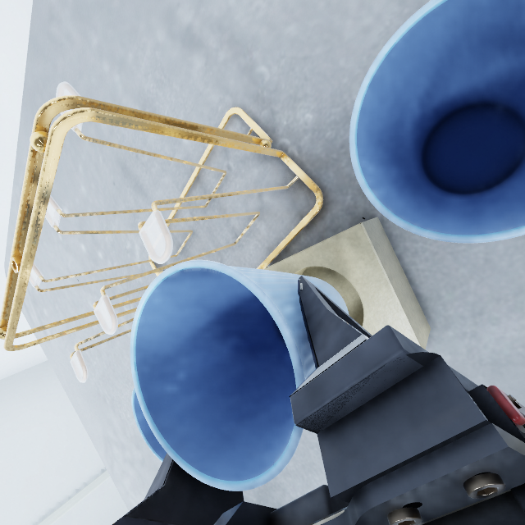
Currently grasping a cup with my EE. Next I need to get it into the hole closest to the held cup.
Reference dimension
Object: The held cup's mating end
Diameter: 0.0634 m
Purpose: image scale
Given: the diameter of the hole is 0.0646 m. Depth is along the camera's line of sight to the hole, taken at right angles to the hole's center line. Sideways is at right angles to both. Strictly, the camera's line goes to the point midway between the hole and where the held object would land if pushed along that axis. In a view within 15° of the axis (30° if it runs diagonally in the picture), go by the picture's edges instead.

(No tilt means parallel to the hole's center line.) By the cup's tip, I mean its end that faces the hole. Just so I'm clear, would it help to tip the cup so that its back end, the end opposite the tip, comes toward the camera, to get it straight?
No
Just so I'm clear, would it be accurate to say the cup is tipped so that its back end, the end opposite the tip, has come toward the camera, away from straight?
Yes
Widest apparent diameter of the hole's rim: 89 px
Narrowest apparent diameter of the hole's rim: 74 px
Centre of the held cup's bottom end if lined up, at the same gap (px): (307, 318)
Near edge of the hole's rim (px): (350, 282)
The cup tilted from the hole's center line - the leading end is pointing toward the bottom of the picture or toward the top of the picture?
Down
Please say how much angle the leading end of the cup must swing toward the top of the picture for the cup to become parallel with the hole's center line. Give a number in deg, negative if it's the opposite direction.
5
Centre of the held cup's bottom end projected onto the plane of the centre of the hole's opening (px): (320, 307)
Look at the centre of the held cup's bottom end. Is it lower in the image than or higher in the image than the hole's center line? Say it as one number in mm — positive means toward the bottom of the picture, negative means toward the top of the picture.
0
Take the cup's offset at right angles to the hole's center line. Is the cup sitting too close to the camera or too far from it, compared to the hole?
Too close
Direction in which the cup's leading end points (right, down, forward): [0.52, -0.03, 0.86]
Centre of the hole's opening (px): (319, 308)
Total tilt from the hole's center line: 11°
